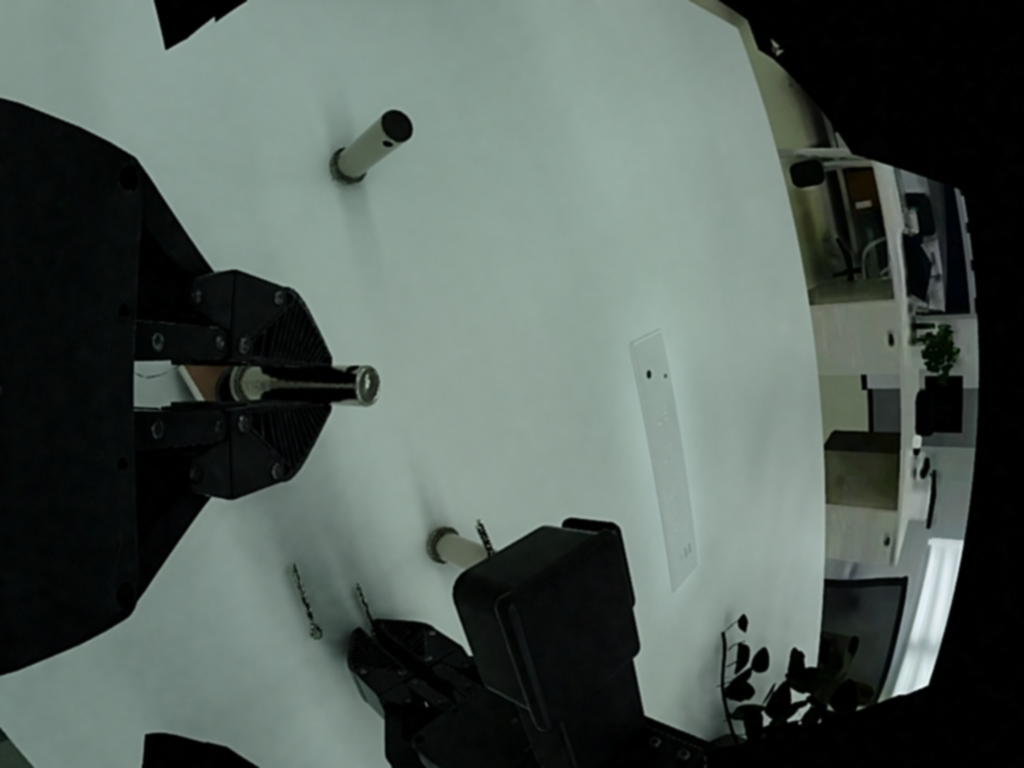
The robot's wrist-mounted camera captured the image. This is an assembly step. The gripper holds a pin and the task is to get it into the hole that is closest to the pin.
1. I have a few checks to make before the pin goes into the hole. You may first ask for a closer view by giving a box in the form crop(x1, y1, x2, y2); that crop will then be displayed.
crop(130, 250, 370, 490)
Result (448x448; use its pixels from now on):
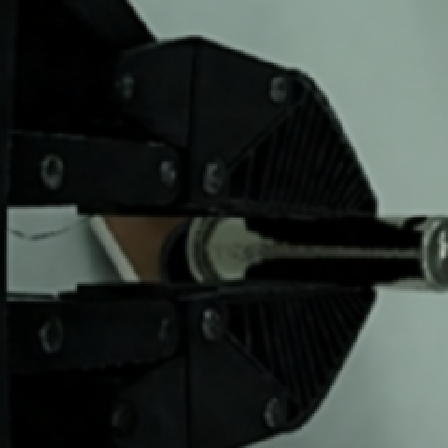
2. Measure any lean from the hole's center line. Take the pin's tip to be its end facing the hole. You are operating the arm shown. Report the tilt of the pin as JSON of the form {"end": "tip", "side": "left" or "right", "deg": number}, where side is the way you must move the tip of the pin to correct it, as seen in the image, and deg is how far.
{"end": "tip", "side": "right", "deg": 28}
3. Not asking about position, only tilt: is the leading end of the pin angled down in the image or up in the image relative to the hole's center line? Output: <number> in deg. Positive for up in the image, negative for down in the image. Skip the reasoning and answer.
1
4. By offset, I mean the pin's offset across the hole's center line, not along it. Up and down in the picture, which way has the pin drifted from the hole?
Up
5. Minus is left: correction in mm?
4 mm
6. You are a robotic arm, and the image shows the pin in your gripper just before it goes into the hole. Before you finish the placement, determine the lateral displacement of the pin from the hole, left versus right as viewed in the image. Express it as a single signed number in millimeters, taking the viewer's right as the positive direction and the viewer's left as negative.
-4 mm
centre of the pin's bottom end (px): [216, 247]
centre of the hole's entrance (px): [204, 265]
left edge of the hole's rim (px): [166, 265]
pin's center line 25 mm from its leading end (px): [294, 250]
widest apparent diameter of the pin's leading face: 85 px
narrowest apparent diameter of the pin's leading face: 62 px
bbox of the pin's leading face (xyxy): [184, 205, 247, 290]
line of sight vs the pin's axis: 40 deg
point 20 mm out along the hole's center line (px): [220, 265]
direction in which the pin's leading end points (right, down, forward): [-0.93, -0.02, 0.36]
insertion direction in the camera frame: [-0.66, 0.00, 0.75]
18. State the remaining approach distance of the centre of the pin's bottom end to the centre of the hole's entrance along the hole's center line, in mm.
Hard to tell from nearly end-on: about 22 to 48 mm. A look from the side would settle it.
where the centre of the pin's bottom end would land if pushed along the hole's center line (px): [188, 248]
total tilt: 28 deg
